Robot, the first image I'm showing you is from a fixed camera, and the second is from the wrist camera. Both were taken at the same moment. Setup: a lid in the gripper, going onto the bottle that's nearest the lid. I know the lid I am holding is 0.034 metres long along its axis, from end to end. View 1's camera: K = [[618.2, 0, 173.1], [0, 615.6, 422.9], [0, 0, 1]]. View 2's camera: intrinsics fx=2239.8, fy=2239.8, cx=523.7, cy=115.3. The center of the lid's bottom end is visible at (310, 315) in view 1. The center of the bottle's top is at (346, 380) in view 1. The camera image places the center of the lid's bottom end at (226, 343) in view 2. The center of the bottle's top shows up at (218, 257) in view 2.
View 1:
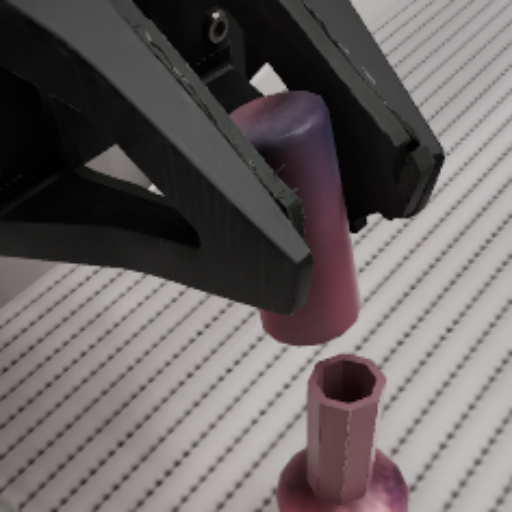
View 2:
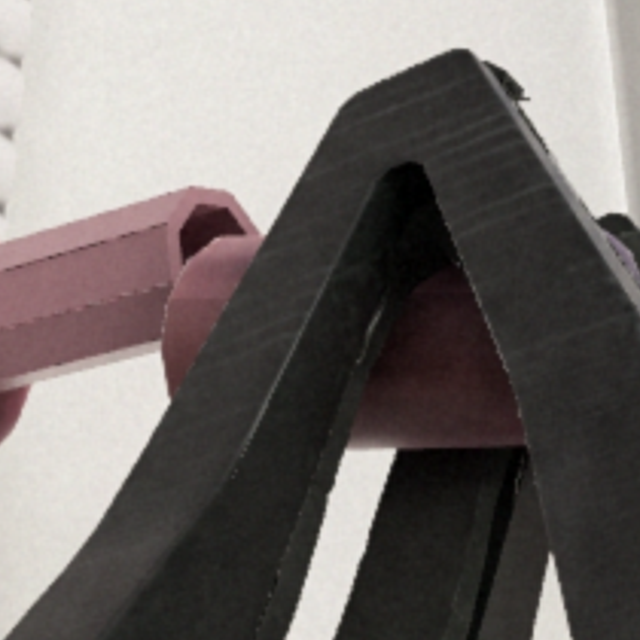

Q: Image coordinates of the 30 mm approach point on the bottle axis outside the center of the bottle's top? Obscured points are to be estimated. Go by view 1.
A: (358, 221)
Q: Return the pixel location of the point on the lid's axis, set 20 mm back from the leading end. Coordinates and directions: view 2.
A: (441, 338)
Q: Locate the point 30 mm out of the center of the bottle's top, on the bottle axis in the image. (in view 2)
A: (522, 174)
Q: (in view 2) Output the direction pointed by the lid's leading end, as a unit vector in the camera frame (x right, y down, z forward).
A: [-0.84, 0.07, 0.54]
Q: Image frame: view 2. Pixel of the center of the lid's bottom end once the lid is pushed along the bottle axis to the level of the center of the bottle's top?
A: (169, 358)
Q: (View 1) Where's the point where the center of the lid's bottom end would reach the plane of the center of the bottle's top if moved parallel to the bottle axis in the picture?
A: (310, 340)
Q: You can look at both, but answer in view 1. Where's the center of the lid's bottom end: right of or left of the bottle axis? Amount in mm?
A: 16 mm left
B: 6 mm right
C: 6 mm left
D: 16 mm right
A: C
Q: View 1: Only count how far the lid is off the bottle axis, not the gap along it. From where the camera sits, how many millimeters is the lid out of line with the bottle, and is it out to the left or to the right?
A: 6 mm, to the left
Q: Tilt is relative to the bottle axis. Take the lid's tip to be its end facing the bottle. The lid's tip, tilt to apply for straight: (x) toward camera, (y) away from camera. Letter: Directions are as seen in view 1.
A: y
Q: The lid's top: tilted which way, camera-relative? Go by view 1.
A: Away from the camera.
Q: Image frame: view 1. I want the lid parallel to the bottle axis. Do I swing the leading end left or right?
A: left
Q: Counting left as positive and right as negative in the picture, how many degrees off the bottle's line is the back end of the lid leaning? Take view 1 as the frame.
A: 9°
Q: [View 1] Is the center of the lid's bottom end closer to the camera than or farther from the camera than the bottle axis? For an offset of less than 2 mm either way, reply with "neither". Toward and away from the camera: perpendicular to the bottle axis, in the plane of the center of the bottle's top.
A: farther
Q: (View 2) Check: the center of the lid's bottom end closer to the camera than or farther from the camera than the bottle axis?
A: closer
